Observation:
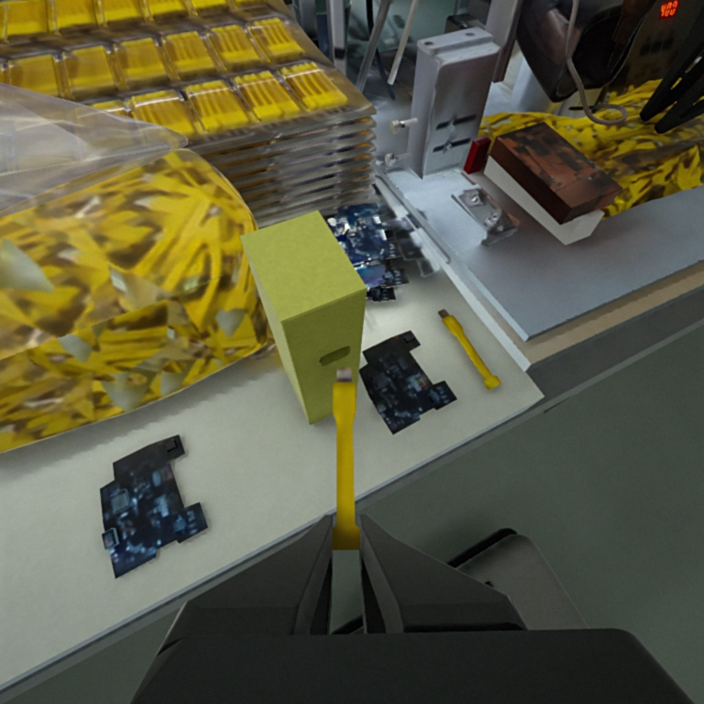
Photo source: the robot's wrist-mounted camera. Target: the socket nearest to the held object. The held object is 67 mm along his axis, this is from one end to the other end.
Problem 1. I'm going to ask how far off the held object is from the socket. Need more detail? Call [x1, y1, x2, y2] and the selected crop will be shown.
[280, 300, 440, 460]
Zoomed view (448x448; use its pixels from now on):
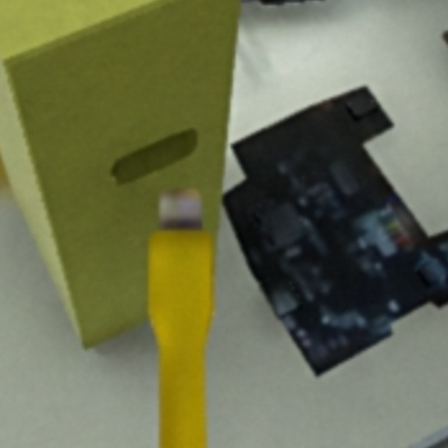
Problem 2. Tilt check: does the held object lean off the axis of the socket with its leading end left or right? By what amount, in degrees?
Right, 25°
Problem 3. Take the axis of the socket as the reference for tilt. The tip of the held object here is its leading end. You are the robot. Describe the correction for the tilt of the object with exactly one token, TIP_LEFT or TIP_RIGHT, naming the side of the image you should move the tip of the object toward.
TIP_LEFT
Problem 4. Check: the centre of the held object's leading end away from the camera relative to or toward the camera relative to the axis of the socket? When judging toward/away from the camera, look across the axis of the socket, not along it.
Toward
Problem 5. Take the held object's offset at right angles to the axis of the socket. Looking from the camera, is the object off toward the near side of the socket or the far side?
Near side
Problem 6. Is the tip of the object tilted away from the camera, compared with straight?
Yes
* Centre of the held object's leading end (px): (180, 191)
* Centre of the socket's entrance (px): (155, 157)
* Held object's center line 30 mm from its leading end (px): (182, 391)
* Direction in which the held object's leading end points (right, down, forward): [-0.02, -0.89, 0.45]
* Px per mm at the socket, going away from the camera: 2.6
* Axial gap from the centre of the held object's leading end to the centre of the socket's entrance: 10 mm
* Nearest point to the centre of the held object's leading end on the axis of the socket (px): (182, 209)
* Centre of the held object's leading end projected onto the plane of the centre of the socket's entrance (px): (151, 137)
